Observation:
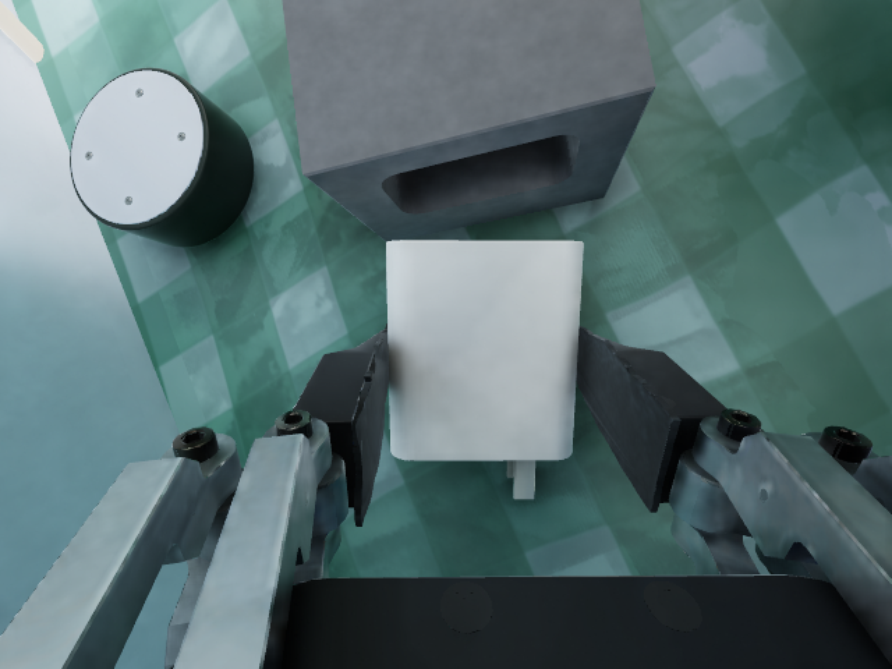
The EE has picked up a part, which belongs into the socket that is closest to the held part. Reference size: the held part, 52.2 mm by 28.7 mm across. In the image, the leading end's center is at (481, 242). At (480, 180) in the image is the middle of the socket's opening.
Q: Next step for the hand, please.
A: Swing the part's tail end 10° right and 13° toward the camera, pivoting on its leading end. Twist it 11° counterclockwise, as seen from its tail end. Move the part 2.3 mm right. Then guide it straight in.
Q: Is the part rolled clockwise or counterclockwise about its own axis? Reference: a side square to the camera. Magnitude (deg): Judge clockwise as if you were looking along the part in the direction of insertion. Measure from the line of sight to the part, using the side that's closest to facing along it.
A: Clockwise, 5°
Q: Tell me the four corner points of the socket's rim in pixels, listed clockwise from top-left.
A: (373, 179), (583, 129), (571, 181), (406, 217)
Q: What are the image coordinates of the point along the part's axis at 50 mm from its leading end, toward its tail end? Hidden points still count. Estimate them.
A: (479, 411)
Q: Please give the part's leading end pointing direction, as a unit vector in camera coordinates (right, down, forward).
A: [0.00, -0.99, -0.17]
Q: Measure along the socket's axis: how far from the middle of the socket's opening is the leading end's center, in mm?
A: 18.1 mm
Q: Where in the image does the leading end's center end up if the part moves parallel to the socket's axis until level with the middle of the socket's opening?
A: (472, 181)
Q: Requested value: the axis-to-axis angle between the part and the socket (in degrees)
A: 17°
